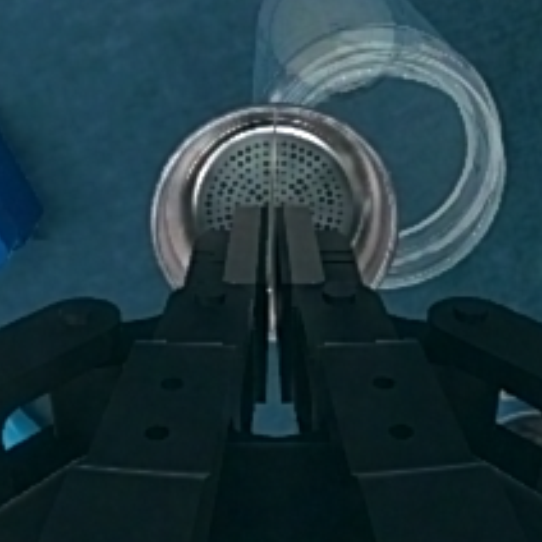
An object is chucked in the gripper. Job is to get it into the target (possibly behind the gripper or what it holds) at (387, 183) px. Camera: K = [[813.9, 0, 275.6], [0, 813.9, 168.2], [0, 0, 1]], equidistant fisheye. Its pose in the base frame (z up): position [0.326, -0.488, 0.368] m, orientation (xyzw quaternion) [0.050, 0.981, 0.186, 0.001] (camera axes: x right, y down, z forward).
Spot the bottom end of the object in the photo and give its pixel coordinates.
[274, 208]
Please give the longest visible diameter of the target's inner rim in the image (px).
218
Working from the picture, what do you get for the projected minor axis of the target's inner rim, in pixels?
197
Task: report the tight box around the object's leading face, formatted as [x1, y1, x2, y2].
[177, 112, 370, 298]
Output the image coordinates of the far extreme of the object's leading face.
[294, 296]
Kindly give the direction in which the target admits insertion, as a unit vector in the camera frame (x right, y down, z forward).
[-0.02, -0.36, 0.93]
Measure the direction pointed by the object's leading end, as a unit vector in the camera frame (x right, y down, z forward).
[-0.02, -0.22, 0.97]
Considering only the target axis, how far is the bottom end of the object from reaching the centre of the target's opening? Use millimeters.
12 mm
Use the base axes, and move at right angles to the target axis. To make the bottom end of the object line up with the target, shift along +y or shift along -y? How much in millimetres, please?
2 mm +y
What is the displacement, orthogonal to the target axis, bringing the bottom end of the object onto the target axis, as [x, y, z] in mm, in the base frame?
[-27.2, 1.9, 0.0]
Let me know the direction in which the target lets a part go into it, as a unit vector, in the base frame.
[0.00, 0.00, -1.00]
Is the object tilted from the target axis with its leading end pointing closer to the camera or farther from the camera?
Farther
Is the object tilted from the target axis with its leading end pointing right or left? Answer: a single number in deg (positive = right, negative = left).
-2
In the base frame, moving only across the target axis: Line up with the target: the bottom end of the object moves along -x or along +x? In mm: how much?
27 mm -x
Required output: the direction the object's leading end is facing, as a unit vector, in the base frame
[0.02, 0.15, -0.99]
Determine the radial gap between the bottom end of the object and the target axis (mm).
27
